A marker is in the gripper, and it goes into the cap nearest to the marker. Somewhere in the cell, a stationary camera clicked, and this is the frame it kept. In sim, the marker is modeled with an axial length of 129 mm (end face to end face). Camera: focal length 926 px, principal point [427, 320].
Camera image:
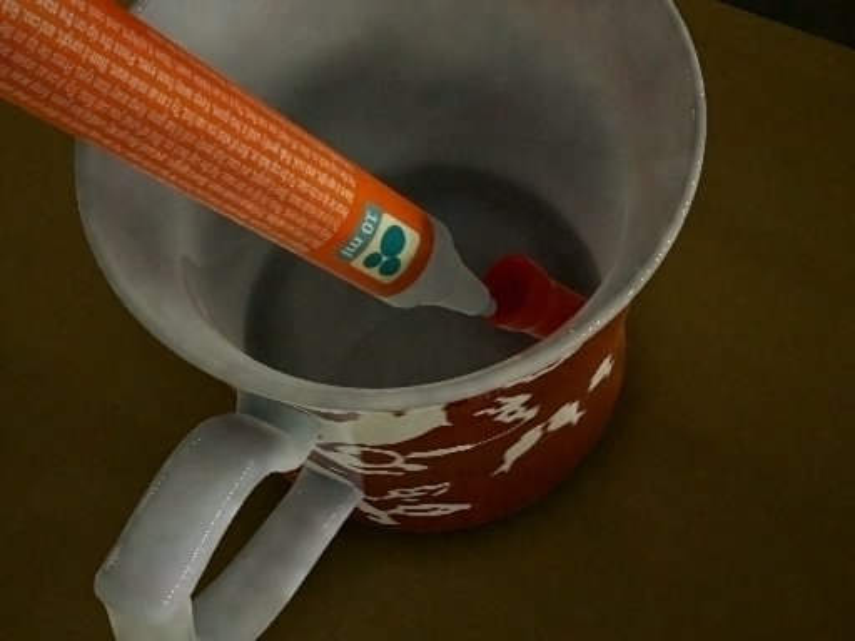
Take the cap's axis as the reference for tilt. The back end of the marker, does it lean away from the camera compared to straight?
No
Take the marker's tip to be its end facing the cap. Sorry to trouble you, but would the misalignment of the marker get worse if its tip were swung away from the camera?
Yes
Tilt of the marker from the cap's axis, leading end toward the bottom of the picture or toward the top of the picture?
Down
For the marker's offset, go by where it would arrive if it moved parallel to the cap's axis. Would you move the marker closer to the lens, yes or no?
No
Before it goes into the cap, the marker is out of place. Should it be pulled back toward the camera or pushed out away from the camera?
Pushed out
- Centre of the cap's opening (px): [505, 289]
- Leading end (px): [491, 308]
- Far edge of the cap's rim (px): [486, 280]
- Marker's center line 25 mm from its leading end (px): [413, 262]
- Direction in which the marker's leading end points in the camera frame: [0.58, 0.31, 0.75]
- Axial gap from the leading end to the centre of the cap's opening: 9 mm
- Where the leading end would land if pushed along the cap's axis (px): [519, 321]
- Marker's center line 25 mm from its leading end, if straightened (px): [397, 265]
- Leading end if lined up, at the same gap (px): [478, 275]
